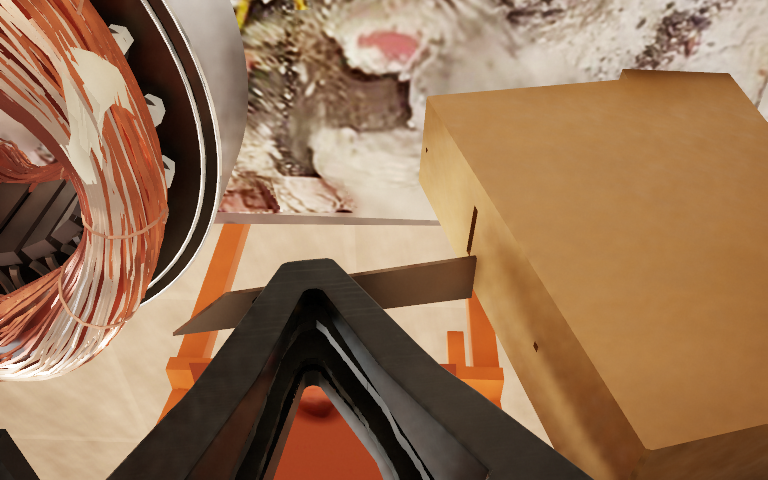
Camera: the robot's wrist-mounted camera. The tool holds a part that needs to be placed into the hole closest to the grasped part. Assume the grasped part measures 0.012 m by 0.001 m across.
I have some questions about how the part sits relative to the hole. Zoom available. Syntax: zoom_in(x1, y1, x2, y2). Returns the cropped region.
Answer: zoom_in(320, 170, 520, 370)
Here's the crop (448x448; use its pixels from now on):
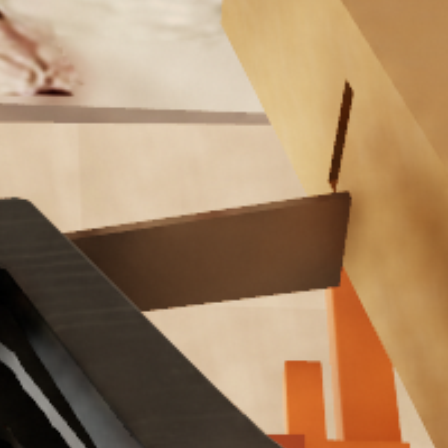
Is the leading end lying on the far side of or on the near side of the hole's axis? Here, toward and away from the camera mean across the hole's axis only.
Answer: far side
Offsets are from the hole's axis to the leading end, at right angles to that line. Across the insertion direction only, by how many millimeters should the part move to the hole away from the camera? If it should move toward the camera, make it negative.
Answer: -2.7 mm
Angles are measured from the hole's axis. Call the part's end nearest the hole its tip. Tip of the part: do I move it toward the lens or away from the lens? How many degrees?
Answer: Away from the lens, 2°
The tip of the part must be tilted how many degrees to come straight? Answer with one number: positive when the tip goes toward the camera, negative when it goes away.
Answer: -2°
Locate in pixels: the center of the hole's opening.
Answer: (340, 138)
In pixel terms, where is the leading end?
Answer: (344, 239)
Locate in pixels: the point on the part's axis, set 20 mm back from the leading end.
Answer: (147, 269)
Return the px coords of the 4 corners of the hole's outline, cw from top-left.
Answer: (345, 78), (353, 91), (335, 195), (327, 181)
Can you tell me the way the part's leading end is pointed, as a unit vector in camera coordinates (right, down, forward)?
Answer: [0.97, -0.13, 0.19]
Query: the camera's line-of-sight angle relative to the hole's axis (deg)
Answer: 69°
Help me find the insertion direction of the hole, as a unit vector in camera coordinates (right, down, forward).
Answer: [0.97, -0.13, 0.22]
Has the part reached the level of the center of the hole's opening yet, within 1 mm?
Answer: yes
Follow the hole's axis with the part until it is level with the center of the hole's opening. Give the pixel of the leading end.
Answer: (345, 239)
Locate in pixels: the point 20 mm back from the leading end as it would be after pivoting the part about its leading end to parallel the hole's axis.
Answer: (148, 269)
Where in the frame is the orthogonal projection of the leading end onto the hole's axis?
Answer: (338, 138)
